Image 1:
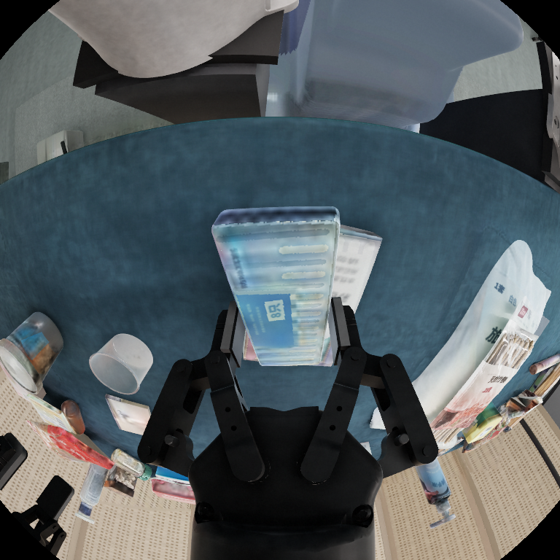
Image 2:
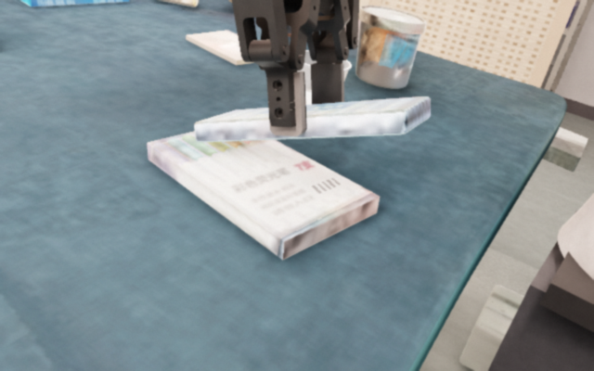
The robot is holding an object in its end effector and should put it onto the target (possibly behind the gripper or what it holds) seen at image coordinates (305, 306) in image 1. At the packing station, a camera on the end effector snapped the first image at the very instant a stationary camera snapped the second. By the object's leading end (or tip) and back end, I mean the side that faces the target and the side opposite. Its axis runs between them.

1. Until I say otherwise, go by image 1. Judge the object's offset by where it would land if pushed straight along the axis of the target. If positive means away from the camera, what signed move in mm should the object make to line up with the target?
+25 mm
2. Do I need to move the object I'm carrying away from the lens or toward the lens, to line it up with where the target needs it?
I need to move it away from the lens.
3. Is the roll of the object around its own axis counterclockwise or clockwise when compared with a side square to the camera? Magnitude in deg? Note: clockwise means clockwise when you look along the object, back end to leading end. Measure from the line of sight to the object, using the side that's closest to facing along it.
Counterclockwise, 2 degrees
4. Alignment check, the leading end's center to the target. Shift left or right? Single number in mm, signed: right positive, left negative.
13
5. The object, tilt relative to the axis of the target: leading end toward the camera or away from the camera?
Toward
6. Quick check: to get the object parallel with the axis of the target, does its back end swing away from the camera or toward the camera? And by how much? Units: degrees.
Toward, 21 degrees
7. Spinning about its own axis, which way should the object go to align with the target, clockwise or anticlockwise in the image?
It should go clockwise.
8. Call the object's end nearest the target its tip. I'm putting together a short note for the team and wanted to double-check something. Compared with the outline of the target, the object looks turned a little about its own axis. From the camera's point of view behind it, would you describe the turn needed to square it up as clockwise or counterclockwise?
Clockwise
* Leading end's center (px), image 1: [287, 304]
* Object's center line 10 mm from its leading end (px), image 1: [287, 316]
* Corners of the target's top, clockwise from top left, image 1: [261, 212], [383, 237], [333, 368], [238, 359]
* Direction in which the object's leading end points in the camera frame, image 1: [0.00, -0.74, 0.67]
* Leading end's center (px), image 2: [309, 130]
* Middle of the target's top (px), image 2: [260, 168]
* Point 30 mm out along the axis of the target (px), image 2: [266, 128]
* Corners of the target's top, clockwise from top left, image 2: [141, 141], [243, 119], [380, 196], [284, 241]
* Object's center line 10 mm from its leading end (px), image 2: [307, 115]
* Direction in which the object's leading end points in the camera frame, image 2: [0.13, 0.96, 0.25]
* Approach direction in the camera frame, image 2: [-0.18, 0.86, 0.47]
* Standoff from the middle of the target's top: 32 mm
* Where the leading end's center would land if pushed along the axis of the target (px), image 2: [300, 173]
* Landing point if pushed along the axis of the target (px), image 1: [284, 282]
